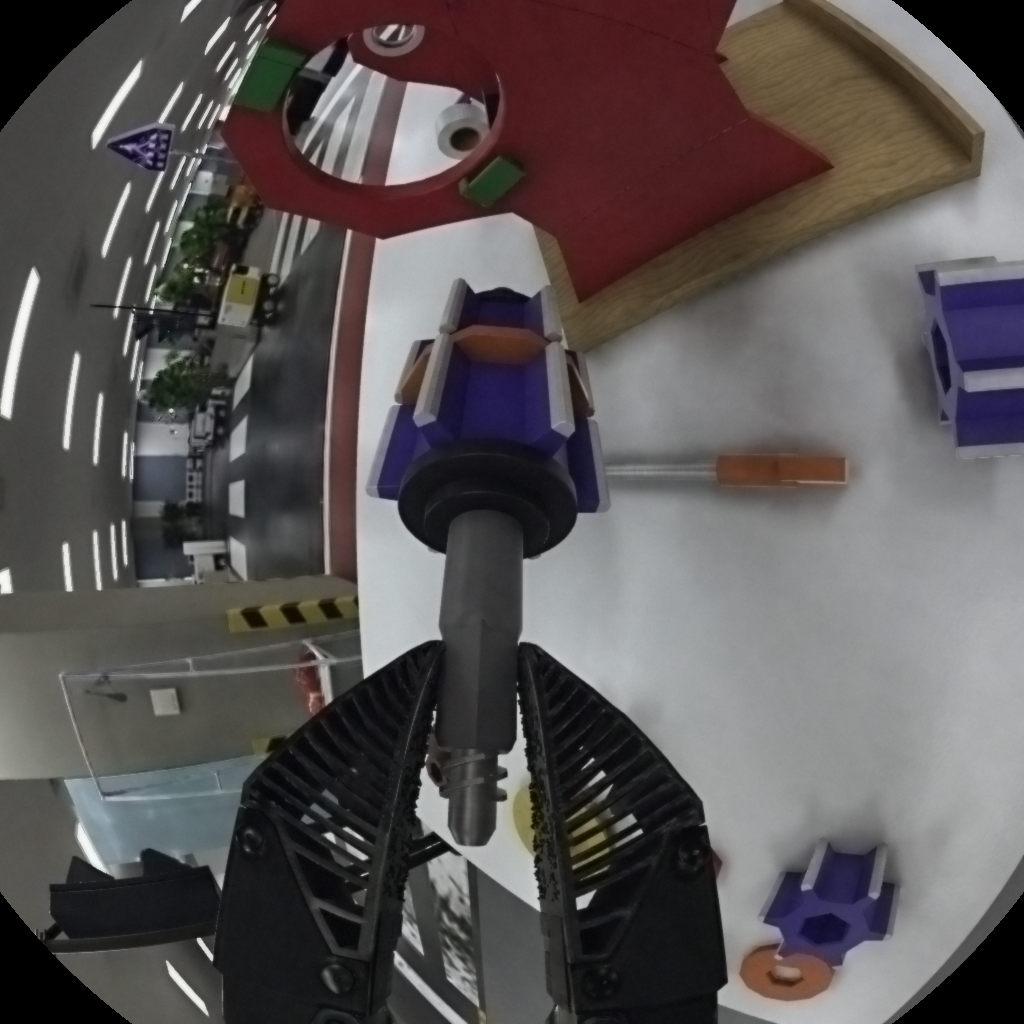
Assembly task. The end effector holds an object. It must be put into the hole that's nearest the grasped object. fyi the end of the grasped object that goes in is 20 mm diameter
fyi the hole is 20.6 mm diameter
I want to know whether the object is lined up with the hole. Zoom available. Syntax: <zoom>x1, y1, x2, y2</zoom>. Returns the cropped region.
<zoom>260, 110, 630, 480</zoom>
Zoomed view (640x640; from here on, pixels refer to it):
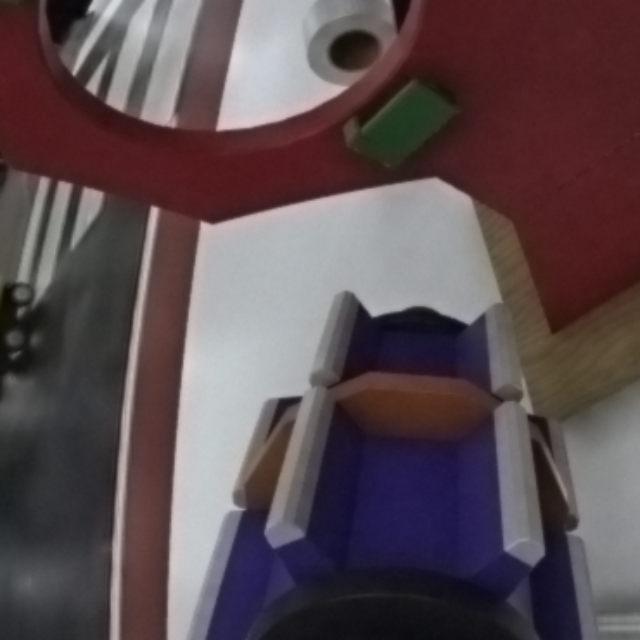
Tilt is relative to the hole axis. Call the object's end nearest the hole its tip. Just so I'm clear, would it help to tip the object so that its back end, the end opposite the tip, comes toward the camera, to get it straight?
No
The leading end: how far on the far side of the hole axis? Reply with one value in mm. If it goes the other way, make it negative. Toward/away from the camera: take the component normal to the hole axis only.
-1
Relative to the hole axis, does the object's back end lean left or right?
Left
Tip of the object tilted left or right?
Right
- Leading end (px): [419, 332]
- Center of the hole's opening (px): [354, 51]
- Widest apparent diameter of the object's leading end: 63 px
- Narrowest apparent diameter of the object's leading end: 55 px
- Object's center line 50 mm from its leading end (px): [412, 422]
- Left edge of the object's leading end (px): [388, 337]
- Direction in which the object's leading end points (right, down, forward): [0.02, -0.80, 0.60]
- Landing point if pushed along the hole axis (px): [353, 50]
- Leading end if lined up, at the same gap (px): [420, 333]
